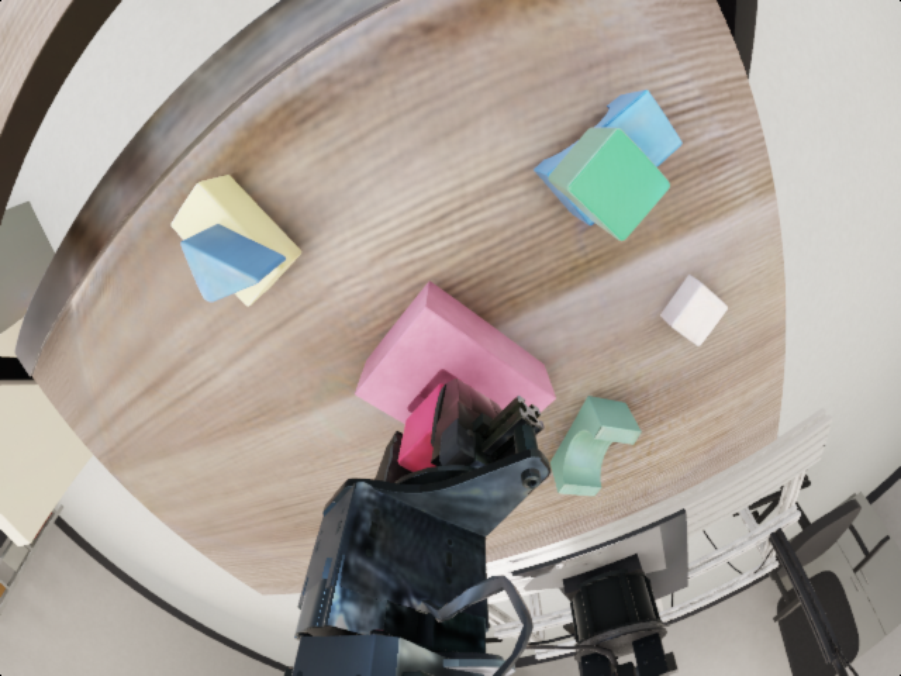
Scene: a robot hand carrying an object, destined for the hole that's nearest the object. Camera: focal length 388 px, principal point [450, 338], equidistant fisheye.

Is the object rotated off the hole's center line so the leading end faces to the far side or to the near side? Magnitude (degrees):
Far side, 1°

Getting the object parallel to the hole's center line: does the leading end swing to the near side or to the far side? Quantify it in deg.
Near side, 1°

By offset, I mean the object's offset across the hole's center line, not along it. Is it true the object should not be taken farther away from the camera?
No

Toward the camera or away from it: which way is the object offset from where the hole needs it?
Toward
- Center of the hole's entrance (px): [448, 405]
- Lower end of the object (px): [447, 418]
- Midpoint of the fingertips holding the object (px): [441, 422]
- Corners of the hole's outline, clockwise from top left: [442, 367], [494, 401], [454, 438], [404, 408]
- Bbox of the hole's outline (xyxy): [404, 367, 494, 438]
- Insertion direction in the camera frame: [0.00, -0.48, 0.88]
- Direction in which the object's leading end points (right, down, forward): [0.02, -0.47, 0.88]
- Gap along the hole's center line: 13.6 mm
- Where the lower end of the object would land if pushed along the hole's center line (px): [447, 400]
